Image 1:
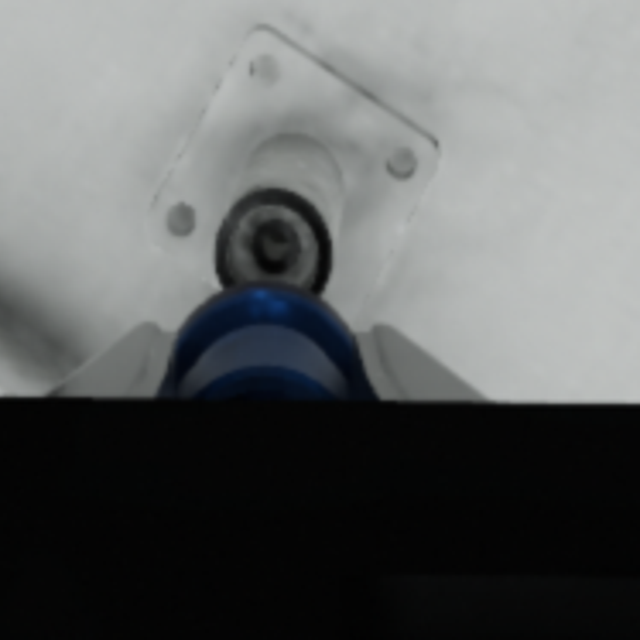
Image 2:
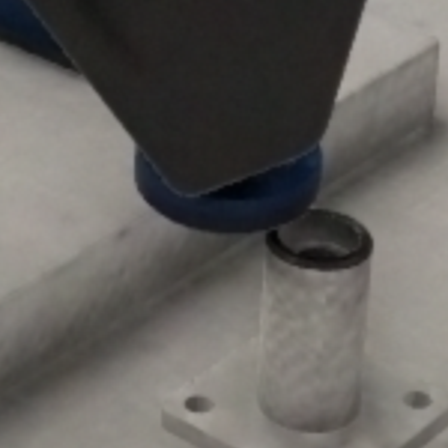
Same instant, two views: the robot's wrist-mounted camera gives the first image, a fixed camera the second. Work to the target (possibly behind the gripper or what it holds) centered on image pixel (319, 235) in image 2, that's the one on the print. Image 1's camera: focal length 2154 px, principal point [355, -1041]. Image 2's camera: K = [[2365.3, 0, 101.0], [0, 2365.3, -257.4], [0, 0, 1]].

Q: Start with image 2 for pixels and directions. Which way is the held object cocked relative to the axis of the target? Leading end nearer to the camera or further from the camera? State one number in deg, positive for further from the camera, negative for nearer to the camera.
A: 5.4
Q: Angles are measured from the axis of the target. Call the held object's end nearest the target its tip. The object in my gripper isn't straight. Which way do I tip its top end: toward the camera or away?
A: Away from the camera.
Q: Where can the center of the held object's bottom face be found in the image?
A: [227, 182]
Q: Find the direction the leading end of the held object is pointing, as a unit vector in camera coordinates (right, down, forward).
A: [-0.02, 0.91, 0.42]
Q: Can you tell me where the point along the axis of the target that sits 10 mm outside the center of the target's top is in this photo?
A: [327, 120]
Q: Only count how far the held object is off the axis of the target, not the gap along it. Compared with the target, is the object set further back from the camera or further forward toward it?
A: Further back
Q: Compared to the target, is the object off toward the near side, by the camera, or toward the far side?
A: Toward the far side, 0.8 mm.
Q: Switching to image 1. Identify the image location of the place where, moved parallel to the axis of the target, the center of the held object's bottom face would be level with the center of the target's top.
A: [268, 376]
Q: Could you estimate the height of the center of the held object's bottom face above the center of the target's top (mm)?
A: 3.6 mm
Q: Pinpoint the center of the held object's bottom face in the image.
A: [263, 396]
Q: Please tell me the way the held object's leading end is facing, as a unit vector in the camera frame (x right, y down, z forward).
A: [-0.04, 0.26, 0.97]
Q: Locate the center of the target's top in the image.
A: [272, 256]
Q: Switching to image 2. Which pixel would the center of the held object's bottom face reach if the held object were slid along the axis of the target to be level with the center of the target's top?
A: [224, 222]
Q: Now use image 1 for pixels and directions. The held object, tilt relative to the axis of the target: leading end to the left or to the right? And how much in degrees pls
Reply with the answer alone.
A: left, 5.1 degrees
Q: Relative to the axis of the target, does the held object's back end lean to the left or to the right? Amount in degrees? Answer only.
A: right, 5.1 degrees
